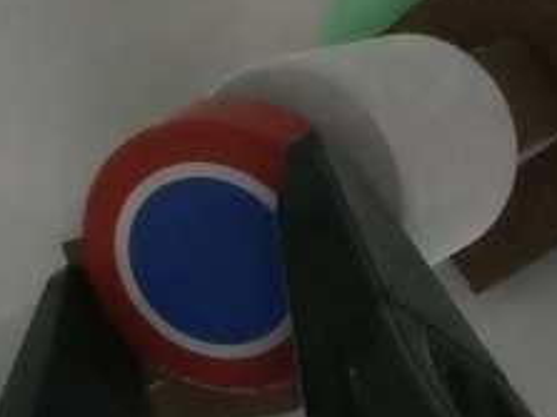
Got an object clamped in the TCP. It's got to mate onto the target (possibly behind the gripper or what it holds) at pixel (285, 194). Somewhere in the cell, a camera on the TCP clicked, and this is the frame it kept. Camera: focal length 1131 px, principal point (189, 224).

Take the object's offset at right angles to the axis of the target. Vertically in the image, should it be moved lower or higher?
Higher

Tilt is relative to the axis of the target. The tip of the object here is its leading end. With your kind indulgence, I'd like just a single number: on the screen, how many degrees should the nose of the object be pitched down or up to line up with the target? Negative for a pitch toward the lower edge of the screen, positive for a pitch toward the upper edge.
-12°

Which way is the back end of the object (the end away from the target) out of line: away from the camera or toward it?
Toward it

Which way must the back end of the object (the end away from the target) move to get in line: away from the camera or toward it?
Away from the camera

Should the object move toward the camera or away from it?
toward

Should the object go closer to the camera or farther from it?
Closer
